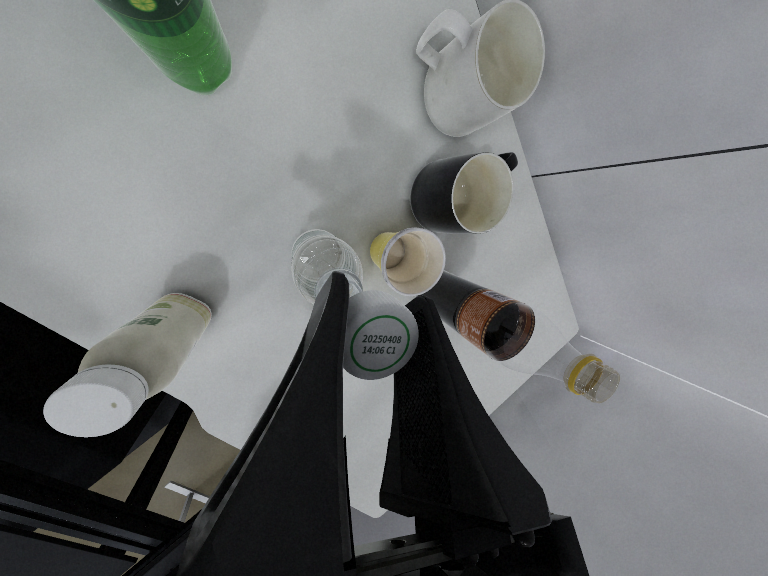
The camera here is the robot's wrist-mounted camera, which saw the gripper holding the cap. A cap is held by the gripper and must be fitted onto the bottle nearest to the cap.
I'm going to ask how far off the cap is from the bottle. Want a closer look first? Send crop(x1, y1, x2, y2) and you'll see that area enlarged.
crop(230, 200, 440, 410)
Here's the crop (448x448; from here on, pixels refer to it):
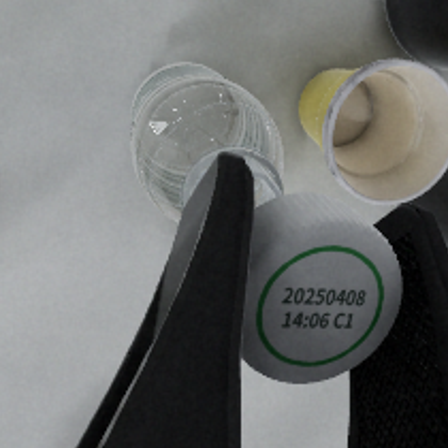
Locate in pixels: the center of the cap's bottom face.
[297, 269]
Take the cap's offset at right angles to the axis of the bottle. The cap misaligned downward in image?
No
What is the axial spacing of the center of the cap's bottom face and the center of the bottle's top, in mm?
57.8 mm
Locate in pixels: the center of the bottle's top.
[243, 211]
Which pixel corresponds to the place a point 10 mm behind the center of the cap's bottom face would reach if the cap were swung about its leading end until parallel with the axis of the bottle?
[314, 295]
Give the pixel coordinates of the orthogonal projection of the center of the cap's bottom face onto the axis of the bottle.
[301, 311]
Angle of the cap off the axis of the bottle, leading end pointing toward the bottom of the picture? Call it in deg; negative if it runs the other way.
0
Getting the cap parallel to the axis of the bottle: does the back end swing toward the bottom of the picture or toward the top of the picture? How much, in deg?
0°
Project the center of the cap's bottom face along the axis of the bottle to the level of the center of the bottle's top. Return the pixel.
[238, 182]
